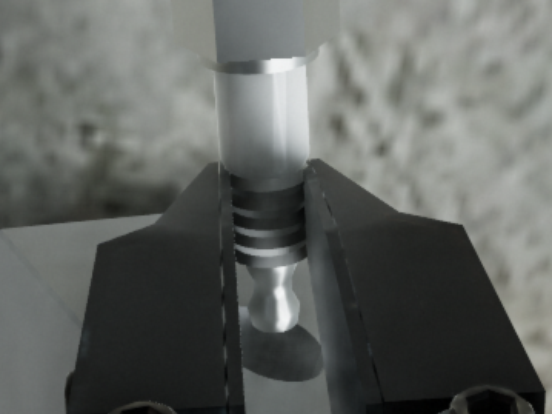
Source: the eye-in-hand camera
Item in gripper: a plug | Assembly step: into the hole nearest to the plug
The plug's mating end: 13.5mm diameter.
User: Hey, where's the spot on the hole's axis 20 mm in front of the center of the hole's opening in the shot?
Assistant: (321, 202)

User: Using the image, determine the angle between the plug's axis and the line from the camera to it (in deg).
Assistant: 59°

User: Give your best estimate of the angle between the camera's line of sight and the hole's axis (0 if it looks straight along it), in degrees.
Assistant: 59°

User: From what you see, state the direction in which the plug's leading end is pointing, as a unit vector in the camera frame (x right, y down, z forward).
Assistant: [0.07, 0.94, 0.33]

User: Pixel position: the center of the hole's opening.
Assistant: (268, 342)

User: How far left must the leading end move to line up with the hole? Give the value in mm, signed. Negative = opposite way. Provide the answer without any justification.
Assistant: -0.3

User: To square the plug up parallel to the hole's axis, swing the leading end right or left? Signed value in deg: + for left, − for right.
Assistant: 21

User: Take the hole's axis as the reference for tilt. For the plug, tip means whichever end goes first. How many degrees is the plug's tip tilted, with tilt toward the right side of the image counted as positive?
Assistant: 21°

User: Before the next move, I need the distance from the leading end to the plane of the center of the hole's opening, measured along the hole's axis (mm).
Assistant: 3.6 mm

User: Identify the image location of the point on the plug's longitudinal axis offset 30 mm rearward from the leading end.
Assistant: (260, 88)

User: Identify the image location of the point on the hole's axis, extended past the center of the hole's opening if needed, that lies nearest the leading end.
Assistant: (277, 318)

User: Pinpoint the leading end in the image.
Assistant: (274, 320)

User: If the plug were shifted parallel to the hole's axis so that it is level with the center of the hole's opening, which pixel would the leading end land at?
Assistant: (265, 344)

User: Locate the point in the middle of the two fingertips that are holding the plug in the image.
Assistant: (263, 177)

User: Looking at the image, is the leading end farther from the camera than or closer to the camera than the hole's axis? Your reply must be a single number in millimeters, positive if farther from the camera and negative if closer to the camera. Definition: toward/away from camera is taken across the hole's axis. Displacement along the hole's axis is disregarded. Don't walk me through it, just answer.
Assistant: -0.7

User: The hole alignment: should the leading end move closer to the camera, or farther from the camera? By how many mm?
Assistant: Farther, 0.7 mm

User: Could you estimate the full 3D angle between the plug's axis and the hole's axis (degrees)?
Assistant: 21°
